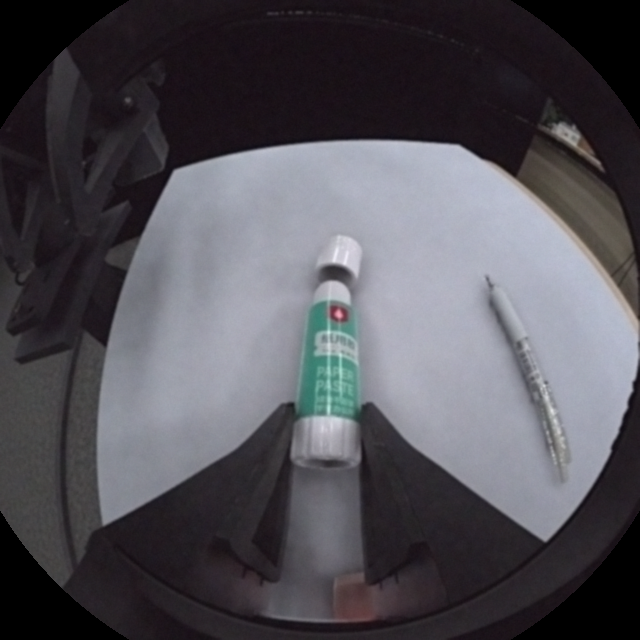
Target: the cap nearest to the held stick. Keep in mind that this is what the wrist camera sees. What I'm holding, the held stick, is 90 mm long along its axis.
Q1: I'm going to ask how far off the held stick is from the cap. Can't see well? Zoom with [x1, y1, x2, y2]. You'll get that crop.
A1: [220, 210, 430, 420]
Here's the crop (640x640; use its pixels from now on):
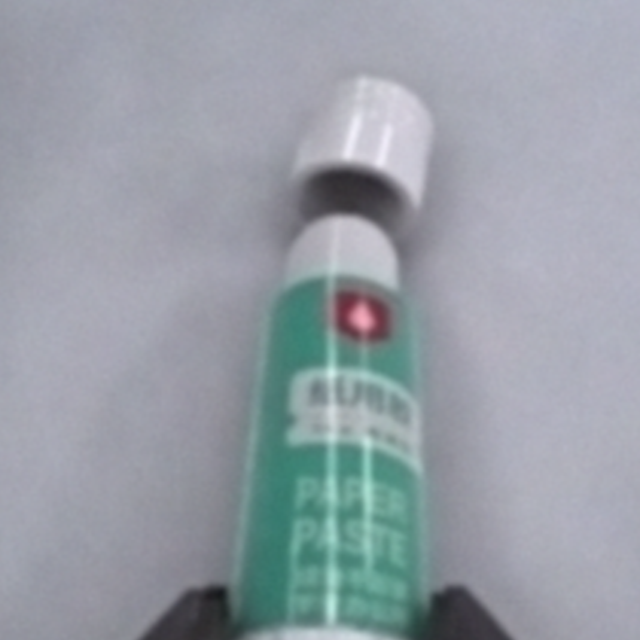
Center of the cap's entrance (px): (350, 208)
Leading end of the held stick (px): (342, 252)
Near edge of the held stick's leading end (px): (350, 215)
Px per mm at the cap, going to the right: 5.3
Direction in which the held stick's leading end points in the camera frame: [0.06, -0.73, 0.68]
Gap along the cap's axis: 10 mm
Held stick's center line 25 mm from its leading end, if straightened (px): (314, 367)
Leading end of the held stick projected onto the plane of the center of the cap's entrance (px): (352, 212)
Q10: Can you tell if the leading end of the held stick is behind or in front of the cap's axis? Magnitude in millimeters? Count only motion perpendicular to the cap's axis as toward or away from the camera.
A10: Behind, 1 mm
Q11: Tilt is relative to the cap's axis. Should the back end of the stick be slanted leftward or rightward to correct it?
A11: It should be slanted leftward.
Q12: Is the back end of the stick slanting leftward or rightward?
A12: It slants rightward.
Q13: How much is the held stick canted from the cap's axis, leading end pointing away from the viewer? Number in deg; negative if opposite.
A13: 10.5
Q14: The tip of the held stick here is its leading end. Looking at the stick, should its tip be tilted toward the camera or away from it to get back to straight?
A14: toward
